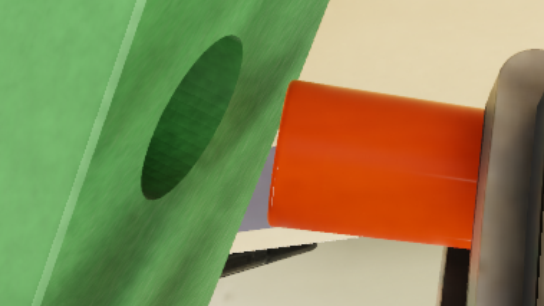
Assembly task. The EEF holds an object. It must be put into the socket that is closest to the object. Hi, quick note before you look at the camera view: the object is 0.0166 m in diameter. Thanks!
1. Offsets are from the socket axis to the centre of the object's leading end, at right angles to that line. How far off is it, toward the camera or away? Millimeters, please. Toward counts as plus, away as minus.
-7.7 mm
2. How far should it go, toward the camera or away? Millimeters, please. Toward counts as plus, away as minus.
+7.7 mm
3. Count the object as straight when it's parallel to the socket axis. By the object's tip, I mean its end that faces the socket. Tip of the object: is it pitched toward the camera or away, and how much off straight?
Toward, 9°
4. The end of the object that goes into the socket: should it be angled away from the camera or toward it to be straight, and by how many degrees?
Away from the camera, 9°
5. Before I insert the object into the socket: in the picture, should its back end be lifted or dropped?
Dropped
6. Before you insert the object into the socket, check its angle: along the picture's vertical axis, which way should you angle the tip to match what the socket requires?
Up
